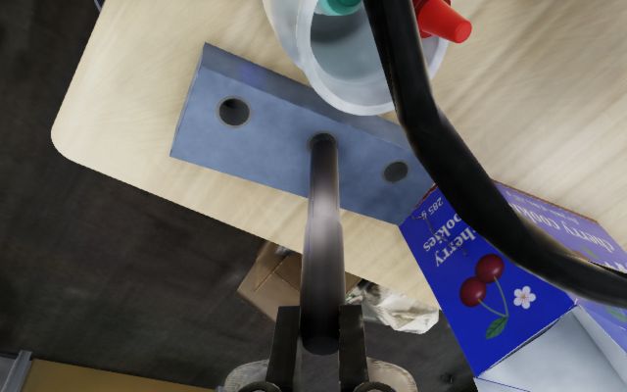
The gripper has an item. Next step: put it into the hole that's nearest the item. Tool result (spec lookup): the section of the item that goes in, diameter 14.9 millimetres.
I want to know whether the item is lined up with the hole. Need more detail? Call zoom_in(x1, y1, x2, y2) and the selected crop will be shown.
zoom_in(270, 110, 400, 240)
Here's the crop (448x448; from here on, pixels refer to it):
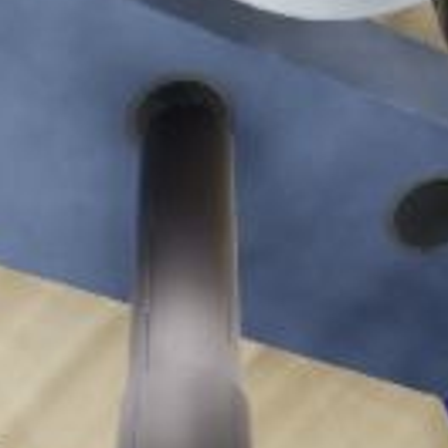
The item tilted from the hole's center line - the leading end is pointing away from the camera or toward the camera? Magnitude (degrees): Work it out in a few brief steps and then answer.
If it were straight, the item would be seen about 35° from end-on
It's seen about 33° from end-on
Its back end leans 35 - 33 = 2° toward the camera, so its leading end points away from the camera
Final answer: Away, 2°
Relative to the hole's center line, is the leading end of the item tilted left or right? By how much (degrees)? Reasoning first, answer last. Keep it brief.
Leading end at [186, 139]
50 mm back along its center line: [184, 340]
If it were straight, that would be at [248, 341]
The difference has a component of 60.7 px left
At about 7.45 px/mm, that's 60.7 / 7.45 = 8.1 mm
Its back end leans asin(8.1 / 50) = 9° that way, so its leading end points right
Final answer: Right, 9°
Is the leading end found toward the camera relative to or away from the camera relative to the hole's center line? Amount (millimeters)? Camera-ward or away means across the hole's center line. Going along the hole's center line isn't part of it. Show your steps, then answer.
Leading end at [186, 139], hole at [180, 120]
Gap along the axis ≈ 5.5 mm
Pushed straight in, it lands at [180, 121]
Its miss has a component of 0.8 px away from the camera
Scale that way ≈ 5.04 px/mm
Offset = 0.8 / 5.04 = 0.2 mm
Final answer: Away, 0.2 mm
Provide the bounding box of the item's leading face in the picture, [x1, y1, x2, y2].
[139, 99, 232, 177]
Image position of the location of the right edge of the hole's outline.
[226, 106]
